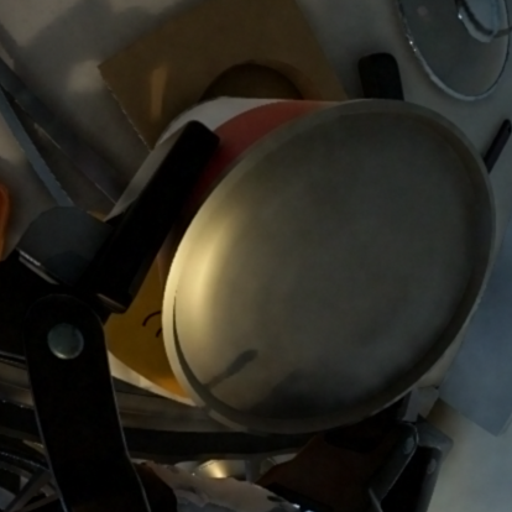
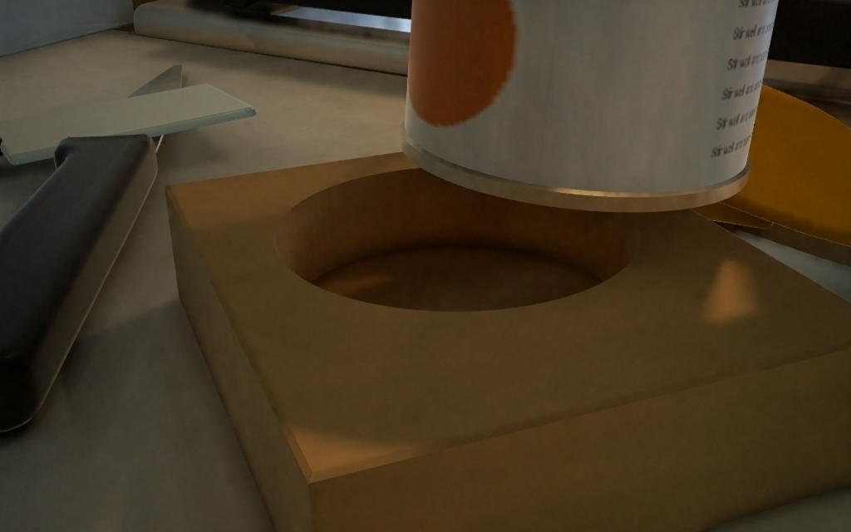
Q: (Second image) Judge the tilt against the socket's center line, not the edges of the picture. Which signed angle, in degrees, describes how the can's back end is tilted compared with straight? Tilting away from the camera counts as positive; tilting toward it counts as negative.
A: +2°
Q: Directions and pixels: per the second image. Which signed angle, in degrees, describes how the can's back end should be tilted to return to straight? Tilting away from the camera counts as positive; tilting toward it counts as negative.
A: -2°
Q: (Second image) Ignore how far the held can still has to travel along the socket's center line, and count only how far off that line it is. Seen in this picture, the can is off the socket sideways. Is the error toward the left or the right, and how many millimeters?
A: Toward the right, 24.5 mm
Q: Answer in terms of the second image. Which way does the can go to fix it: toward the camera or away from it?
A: Toward the camera, 17.0 mm.
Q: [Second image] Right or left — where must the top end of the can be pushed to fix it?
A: It must be pushed to the left.
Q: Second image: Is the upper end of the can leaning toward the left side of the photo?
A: No
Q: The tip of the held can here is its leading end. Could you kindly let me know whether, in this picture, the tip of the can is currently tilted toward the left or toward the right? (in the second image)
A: The tip is tilted toward the left.
